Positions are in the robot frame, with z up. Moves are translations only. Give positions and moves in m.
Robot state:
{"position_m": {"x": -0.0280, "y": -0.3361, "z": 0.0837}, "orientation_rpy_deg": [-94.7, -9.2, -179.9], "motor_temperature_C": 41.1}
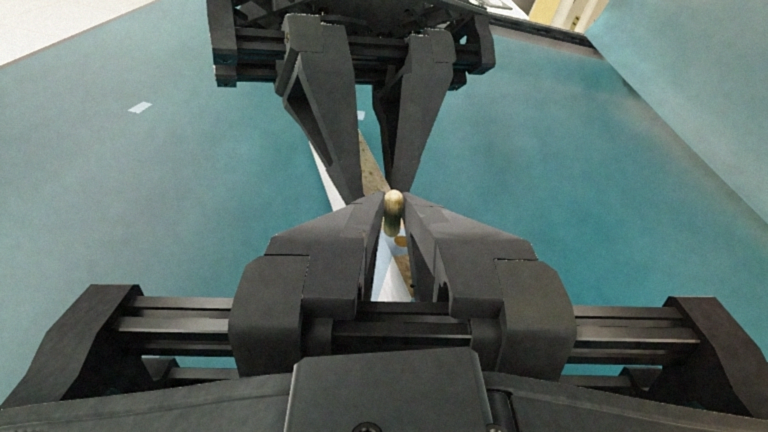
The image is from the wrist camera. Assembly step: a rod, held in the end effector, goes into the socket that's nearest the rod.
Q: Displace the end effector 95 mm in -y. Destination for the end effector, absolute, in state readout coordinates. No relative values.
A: {"x": -0.0280, "y": -0.4311, "z": 0.0837}
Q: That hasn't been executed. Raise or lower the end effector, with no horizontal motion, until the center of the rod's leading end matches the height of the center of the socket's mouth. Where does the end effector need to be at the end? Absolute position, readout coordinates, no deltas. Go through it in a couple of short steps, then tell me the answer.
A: Now at {"x": -0.0280, "y": -0.3361, "z": 0.0837}
Move by {"x": 0.0000, "y": 0.0000, "z": -0.0068}
x: -0.0280 + 0.0000 = -0.0280
y: -0.3361 + 0.0000 = -0.3361
z: 0.0837 - 0.0068 = 0.0769
Final answer: {"x": -0.0280, "y": -0.3361, "z": 0.0769}
